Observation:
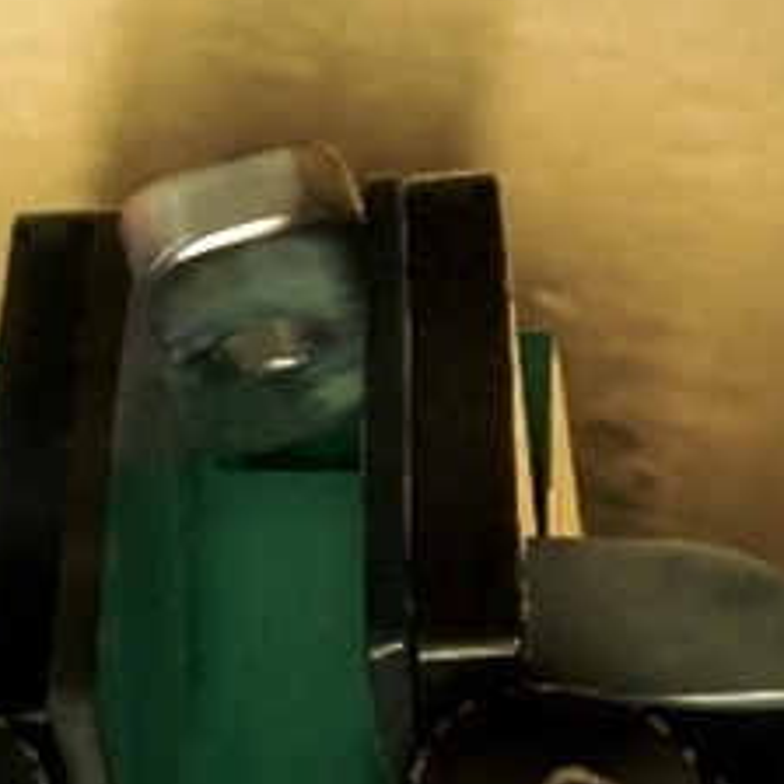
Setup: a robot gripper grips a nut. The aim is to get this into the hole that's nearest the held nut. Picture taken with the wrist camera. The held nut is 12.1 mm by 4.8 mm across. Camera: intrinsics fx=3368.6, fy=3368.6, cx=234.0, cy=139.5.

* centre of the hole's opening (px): x=332, y=425
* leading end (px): x=287, y=407
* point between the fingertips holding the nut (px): x=274, y=343
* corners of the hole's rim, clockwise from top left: x=220, y=379, x=451, y=377, x=447, y=472, x=211, y=473
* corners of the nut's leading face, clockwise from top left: x=188, y=394, x=364, y=345, x=386, y=420, x=209, y=470
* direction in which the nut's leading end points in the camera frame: [0.12, 0.48, 0.87]
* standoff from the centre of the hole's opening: 3.5 mm
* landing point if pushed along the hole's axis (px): x=295, y=437
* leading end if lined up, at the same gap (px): x=324, y=394
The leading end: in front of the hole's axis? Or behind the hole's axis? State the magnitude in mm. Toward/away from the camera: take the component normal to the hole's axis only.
in front, 0.2 mm
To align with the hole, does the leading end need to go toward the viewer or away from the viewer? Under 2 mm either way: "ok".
ok
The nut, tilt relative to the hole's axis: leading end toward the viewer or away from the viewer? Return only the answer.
away
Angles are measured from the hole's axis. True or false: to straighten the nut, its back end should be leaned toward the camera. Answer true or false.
false
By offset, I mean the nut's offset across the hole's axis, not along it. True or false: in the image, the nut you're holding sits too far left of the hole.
True
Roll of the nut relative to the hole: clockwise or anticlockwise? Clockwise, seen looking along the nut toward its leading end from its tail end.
anticlockwise
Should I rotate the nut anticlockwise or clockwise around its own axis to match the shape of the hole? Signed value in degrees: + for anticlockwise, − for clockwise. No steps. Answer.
-18
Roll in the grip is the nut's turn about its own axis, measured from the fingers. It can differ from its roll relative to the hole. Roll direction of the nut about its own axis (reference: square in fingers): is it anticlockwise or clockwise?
anticlockwise
